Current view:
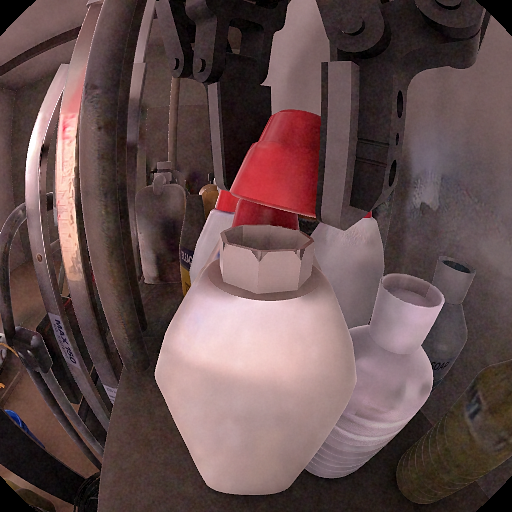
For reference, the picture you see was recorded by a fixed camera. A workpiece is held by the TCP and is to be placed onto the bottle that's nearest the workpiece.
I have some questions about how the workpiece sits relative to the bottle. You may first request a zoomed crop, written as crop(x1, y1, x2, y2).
crop(190, 70, 400, 280)
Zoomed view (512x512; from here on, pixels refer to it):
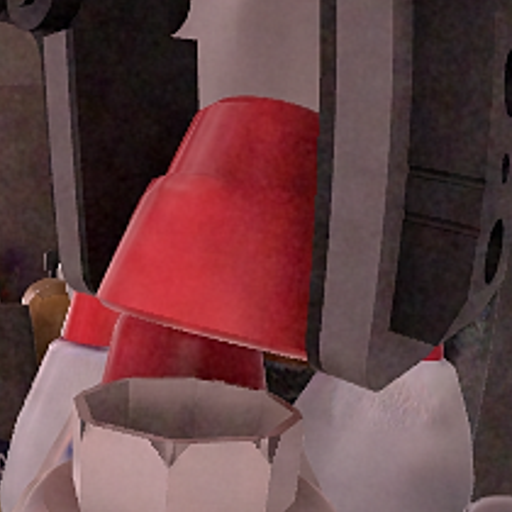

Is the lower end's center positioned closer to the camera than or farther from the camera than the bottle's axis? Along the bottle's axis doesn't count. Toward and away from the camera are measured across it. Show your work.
Lower end at [231, 331], bottle at [186, 403]
Gap along the axis ≈ 8.2 mm
Pushed straight on, it lands at [226, 393]
Its miss has a component of 12.6 px farther from the camera
Scale that way ≈ 2.15 px/mm
Offset = 12.6 / 2.15 = 5.9 mm
Final answer: farther

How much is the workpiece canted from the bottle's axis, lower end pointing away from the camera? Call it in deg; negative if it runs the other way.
-5

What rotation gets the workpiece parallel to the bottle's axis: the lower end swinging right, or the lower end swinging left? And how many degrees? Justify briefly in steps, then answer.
Lower end at [231, 331]
20 mm back along its center line: [267, 180]
If it were straight, that would be at [240, 174]
The difference has a component of 27.7 px right
At about 8.1 px/mm, that's 27.7 / 8.1 = 3.4 mm
Its top leans asin(3.4 / 20) = 10° that way, so its lower end points left
Final answer: right, 10°
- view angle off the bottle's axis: 74°
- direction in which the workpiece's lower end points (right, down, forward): [-0.22, 0.93, 0.30]
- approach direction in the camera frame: [-0.04, 0.93, 0.37]
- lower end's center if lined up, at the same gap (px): [189, 336]
